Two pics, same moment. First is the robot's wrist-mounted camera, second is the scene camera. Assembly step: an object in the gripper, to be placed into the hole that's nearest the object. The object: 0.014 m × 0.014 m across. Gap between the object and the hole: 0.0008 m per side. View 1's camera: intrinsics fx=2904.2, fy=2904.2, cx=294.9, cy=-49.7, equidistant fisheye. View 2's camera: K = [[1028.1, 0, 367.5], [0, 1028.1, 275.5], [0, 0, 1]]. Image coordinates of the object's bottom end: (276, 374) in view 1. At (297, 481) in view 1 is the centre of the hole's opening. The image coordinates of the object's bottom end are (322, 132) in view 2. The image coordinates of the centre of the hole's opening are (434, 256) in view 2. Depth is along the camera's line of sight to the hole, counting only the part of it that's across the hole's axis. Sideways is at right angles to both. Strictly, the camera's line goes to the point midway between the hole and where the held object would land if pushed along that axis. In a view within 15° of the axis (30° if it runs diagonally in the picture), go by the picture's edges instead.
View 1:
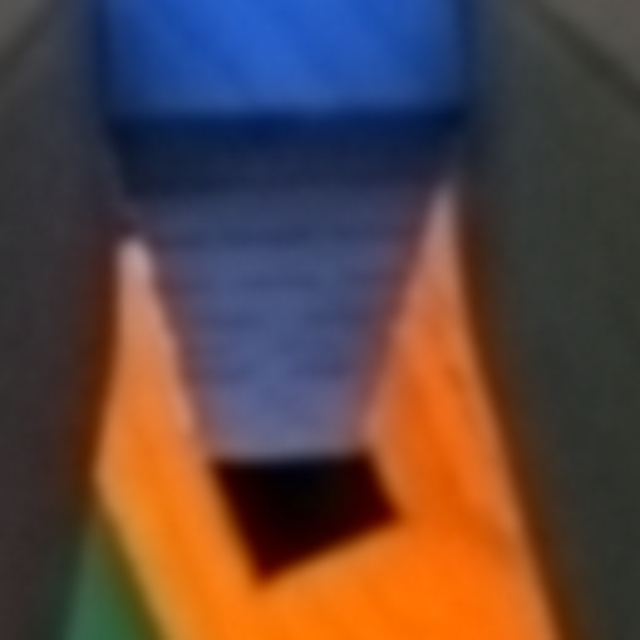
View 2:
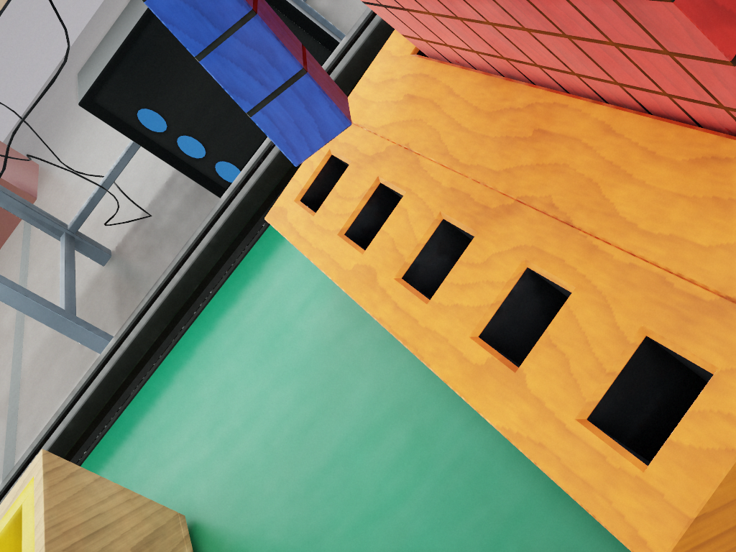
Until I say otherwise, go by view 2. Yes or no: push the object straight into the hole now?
No. Tilt the object's tail end 11° toward the bottom of the picture, pivoting on its leading end. Turn it 21° anticlockwise, as seen from its tail end. Shift the object 7.1 mm toward the bottom of the picture and 7.4 mm nearer to the camera. Then push it straight in.
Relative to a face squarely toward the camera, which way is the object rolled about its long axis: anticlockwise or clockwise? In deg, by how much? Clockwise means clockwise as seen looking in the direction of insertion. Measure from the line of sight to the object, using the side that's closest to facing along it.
13° clockwise
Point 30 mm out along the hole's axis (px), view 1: (238, 484)
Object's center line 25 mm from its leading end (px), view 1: (276, 335)
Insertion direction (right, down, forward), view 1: [0.17, 0.17, 0.97]
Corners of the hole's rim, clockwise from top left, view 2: (440, 213), (474, 233), (427, 301), (395, 277)
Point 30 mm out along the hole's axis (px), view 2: (323, 178)
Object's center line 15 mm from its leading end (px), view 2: (272, 75)
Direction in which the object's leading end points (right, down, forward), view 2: [0.61, 0.65, 0.45]
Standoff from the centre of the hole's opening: 32.8 mm
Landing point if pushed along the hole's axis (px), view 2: (440, 218)
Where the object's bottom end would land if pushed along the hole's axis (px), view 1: (336, 383)
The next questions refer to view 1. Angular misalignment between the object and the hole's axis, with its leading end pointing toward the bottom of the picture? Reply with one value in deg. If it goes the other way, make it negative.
+5
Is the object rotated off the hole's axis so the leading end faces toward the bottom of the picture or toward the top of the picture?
Down
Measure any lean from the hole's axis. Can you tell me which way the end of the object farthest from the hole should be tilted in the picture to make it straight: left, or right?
Left
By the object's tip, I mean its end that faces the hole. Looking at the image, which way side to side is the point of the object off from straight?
Left
